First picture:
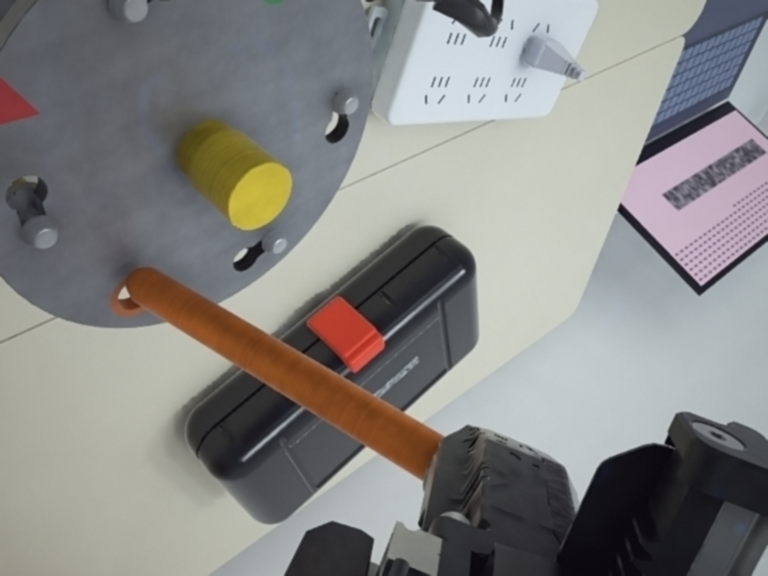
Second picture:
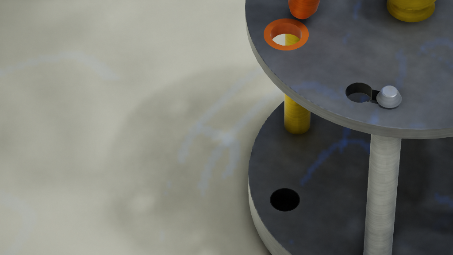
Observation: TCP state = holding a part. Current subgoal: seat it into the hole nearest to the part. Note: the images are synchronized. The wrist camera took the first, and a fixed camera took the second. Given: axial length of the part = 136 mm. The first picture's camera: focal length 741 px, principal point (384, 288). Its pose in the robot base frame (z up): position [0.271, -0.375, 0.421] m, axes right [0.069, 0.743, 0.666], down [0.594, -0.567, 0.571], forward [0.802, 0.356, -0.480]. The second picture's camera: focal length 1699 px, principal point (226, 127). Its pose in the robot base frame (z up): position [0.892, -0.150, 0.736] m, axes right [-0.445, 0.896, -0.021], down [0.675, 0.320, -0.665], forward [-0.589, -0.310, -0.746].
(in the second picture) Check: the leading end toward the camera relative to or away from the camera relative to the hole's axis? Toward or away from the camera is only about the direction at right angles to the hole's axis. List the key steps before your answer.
The second picture: leading end at (300, 11), hole at (286, 34)
The first picture: leading end at (136, 280), hole at (136, 293)
Let g be the gap along the axis, d the offset away from the second picture's camera, and s the offset to the right in the second picture
s ≈ 5.5 mm
In the second picture it looks 9.2 mm out along the axis: 0.71 g + 0.71 d = 9.2
In the first picture it looks -3.2 mm out along the axis: 0.75 g - 0.63 d - 0.19 s = -3.2
Solving: g = 4.4 mm, d = 8.6 mm
=> away

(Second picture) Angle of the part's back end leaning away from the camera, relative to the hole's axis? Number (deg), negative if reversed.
-2

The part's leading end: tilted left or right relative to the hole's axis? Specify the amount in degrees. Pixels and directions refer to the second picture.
left, 13°

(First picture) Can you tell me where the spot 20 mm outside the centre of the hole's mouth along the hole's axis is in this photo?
(169, 331)

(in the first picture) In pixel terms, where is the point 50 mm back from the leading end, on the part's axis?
(255, 351)

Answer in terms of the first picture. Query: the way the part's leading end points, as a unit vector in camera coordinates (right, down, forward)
[-0.80, -0.40, 0.44]

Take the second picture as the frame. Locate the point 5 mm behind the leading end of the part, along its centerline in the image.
(303, 2)

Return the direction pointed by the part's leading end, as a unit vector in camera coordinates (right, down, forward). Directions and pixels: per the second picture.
[-0.20, 0.62, 0.76]

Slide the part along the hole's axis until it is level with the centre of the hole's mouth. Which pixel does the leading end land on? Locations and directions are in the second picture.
(300, 19)

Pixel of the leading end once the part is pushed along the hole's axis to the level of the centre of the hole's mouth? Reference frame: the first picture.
(129, 272)
